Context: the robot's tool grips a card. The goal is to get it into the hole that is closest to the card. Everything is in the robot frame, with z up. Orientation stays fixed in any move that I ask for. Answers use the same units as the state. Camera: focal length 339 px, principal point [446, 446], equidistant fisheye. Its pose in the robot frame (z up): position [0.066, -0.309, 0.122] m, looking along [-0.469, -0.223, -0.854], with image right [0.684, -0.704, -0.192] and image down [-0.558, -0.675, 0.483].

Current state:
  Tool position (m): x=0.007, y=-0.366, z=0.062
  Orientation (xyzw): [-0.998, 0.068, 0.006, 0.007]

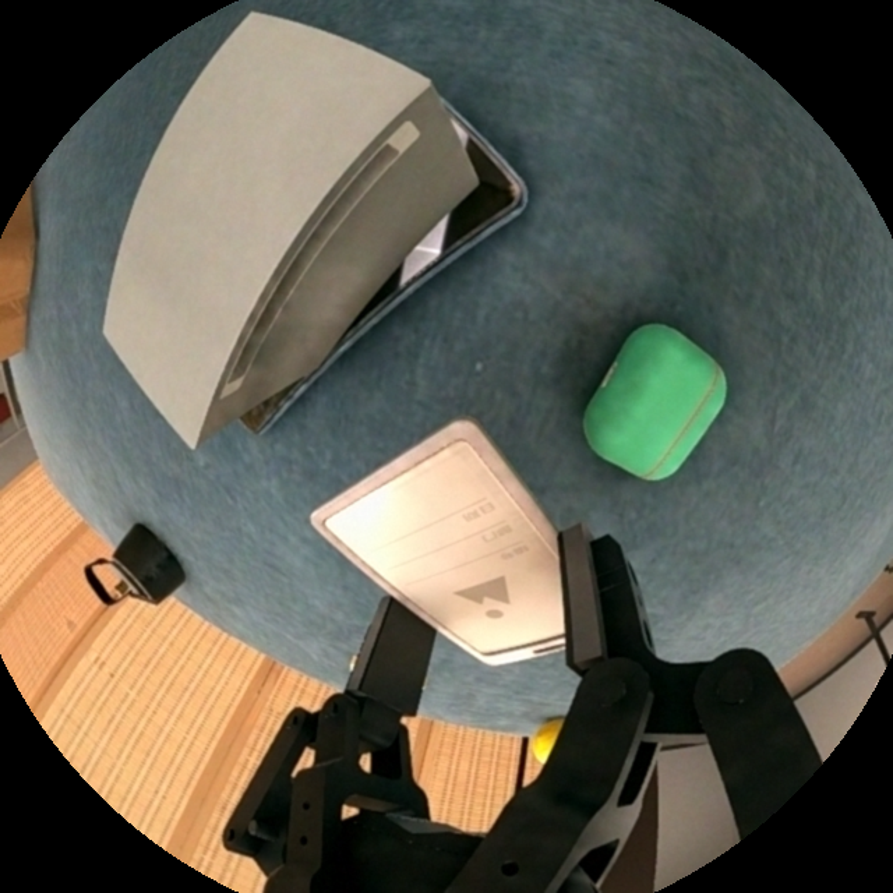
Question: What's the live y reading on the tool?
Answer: -0.366 m
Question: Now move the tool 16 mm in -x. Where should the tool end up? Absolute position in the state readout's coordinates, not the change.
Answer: x=-0.009, y=-0.366, z=0.062
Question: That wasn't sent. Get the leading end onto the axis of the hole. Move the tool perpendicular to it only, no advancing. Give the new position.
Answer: x=0.033, y=-0.366, z=0.068
